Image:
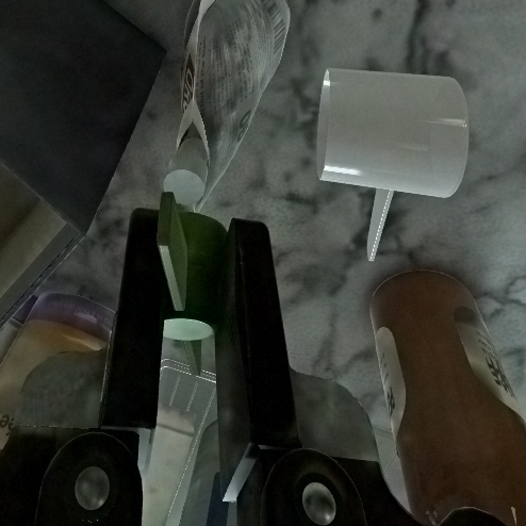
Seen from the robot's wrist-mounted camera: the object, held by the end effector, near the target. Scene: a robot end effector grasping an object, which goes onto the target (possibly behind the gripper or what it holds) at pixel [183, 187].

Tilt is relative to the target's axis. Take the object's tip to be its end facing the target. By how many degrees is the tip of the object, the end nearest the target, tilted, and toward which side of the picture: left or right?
10° to the left
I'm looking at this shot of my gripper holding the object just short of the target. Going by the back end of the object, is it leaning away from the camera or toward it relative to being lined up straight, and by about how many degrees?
Away from the camera, 21°
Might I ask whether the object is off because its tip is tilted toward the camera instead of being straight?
Yes
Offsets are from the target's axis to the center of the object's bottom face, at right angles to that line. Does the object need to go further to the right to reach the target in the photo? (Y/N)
N
